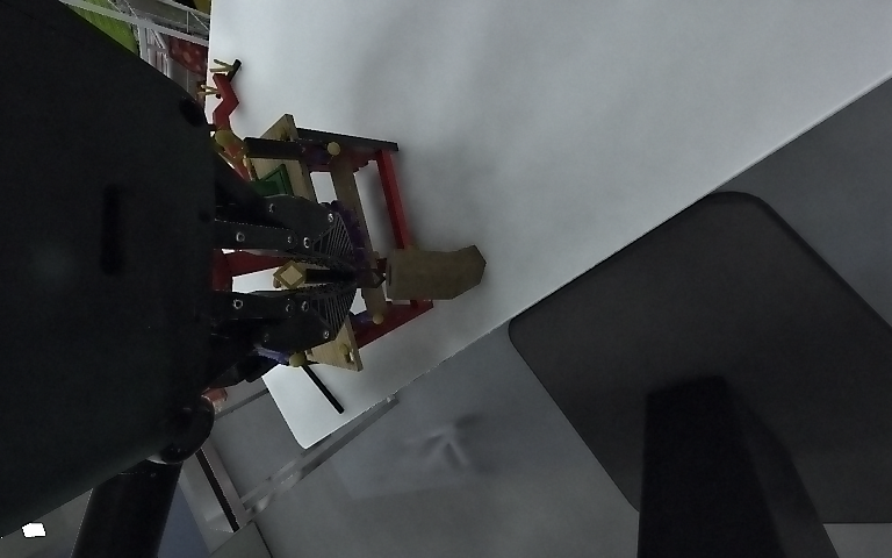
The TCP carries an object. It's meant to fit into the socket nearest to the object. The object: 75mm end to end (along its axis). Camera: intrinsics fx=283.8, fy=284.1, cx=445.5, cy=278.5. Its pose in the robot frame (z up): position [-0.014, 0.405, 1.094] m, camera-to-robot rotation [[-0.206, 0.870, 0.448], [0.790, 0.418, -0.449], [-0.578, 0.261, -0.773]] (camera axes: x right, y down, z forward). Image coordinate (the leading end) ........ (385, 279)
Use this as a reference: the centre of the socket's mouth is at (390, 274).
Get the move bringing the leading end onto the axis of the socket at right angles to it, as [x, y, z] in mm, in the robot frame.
[-3.5, -0.7, -0.5]
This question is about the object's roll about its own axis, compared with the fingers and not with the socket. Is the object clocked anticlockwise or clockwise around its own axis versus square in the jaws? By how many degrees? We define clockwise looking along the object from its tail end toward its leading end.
Can't tell exactly from this view: somewhere between 3° anticlockwise and 31° anticlockwise. A closer look or another angle would help.
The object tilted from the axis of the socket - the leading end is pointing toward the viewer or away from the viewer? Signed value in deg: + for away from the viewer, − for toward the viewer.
9
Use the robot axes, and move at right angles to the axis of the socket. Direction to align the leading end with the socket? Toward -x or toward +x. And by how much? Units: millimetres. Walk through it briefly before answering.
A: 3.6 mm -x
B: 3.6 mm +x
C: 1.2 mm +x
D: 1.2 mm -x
Move toward the bottom of the picture ≈ -3.5 mm, along [0.88, 0.40, 0.27]
Move away from the viewer ≈ -1.0 mm, along [0.48, -0.73, -0.49]
x: -3.5 × 0.88 + -1.0 × 0.48 = -3.6 mm
Answer: A
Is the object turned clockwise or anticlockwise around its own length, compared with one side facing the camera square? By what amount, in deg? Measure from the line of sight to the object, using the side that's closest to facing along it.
Unclear from this view: probably between 13° clockwise and 15° anticlockwise. A closer look or another angle would help.
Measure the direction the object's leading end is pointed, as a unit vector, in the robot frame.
[0.09, 0.44, -0.89]
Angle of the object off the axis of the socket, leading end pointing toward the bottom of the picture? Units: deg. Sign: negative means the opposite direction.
1
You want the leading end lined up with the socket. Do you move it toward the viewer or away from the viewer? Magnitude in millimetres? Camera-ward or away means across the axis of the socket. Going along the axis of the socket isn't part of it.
Hard to tell from this view: probably between 10.0 mm toward and 8.0 mm away. A closer look or another angle would help.
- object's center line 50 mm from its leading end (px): (315, 276)
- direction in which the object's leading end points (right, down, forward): [0.85, 0.03, 0.53]
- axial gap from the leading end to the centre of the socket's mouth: 3.2 mm
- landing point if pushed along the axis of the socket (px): (389, 279)
